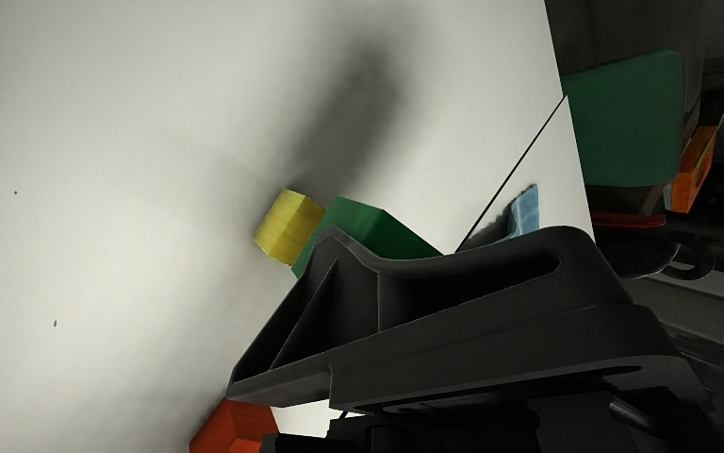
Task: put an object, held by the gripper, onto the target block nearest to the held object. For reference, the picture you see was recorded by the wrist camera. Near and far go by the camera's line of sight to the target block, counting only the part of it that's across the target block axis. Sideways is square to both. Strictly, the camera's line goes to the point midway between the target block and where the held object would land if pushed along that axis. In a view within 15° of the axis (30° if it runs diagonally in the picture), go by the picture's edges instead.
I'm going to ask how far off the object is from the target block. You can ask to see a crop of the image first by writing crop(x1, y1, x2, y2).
crop(220, 150, 430, 360)
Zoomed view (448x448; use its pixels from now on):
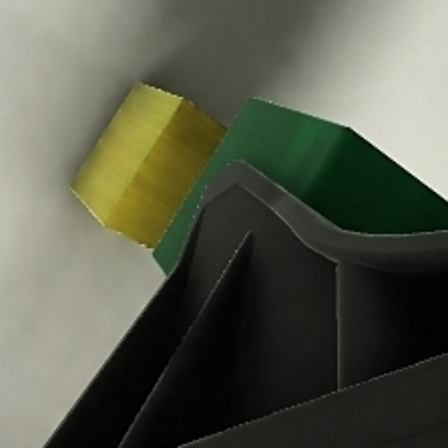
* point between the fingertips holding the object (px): [302, 214]
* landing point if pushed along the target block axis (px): [200, 174]
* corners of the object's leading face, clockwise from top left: [248, 94], [370, 180], [287, 320], [149, 255]
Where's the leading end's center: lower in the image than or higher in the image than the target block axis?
higher
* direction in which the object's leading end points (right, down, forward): [-0.47, -0.22, 0.85]
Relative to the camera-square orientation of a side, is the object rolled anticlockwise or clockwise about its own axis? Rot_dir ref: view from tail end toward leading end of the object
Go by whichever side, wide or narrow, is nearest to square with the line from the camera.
anticlockwise
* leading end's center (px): [269, 214]
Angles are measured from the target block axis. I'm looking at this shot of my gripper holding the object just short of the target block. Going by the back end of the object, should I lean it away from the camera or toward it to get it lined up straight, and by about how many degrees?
Away from the camera, 4.4°
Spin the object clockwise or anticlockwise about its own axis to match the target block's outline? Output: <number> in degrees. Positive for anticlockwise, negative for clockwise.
-1.0
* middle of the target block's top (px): [201, 194]
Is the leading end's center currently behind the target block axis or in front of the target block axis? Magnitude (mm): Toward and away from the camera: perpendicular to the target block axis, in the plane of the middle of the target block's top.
4.6 mm in front
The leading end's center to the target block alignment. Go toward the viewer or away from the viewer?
away
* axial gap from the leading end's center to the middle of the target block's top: 48.9 mm
